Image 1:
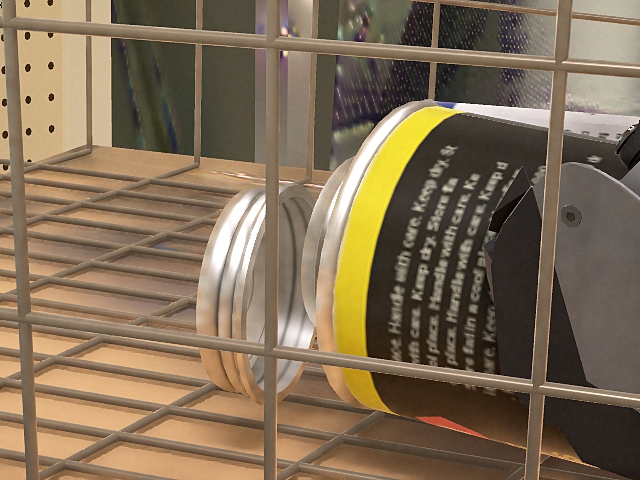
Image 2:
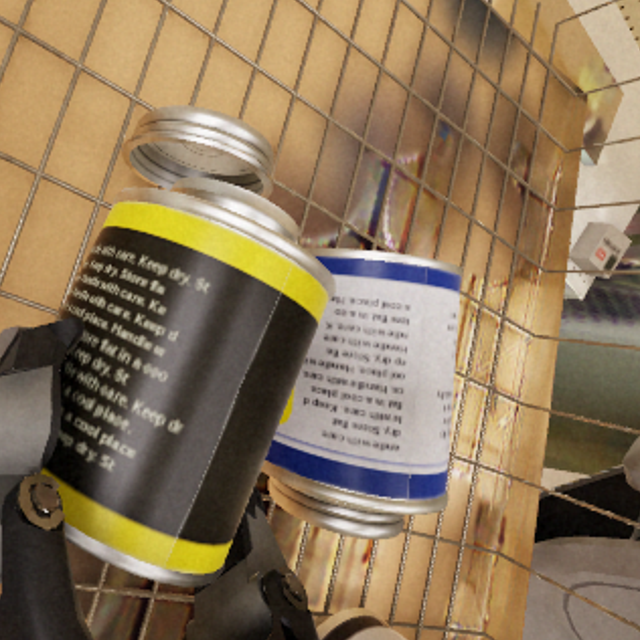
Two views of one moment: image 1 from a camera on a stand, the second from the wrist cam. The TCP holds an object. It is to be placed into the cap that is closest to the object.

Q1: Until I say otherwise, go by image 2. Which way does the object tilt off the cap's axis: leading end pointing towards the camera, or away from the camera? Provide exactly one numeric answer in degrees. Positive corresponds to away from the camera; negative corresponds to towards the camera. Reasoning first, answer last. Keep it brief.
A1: If it were straight, the object would be seen about 72° from end-on
It's seen about 71° from end-on
Its rear end leans 72 - 71 = 1° towards the camera, so its leading end points away from the camera
Final answer: 1
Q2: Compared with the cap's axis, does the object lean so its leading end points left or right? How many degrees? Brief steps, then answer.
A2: Leading end at (233, 212)
50 mm back along its center line: (164, 365)
If it were straight, that would be at (188, 375)
The difference has a component of 26.3 px left
At about 3.57 px/mm, that's 26.3 / 3.57 = 7.4 mm
Its rear end leans asin(7.4 / 50) = 9° that way, so its leading end points right
Final answer: right, 9°
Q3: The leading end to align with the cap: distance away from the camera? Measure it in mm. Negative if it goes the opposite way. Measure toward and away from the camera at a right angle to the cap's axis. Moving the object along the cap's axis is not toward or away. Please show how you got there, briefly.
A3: Image 2: leading end at (233, 212), cap at (194, 175)
Image 1: leading end at (346, 243), cap at (285, 295)
Let g be the gap along the axis, d the offset away from image 2's camera, and s the offset to the right in image 2
s ≈ 14.7 mm
In image 2 it looks 7.4 mm out along the axis: 0.93 g + 0.36 d - 0.02 s = 7.4
In image 1 it looks -13.0 mm across the axis (down is positive): 0.7 d - 0.71 s = -13.0
Solving: g = 9.7 mm, d = -3.7 mm
Final answer: 3.7
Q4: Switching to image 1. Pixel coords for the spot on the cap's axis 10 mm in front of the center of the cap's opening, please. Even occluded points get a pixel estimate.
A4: (328, 301)
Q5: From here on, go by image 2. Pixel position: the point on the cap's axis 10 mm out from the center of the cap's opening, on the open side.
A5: (186, 204)
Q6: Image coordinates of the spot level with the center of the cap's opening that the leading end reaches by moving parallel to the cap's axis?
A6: (241, 183)
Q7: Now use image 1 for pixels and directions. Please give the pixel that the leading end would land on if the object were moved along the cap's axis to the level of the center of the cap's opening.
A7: (305, 238)
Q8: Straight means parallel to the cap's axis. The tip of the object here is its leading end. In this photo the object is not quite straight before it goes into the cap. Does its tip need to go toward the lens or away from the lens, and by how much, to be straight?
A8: Toward the lens, 7°
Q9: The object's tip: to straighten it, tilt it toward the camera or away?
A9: Toward, by 7°.
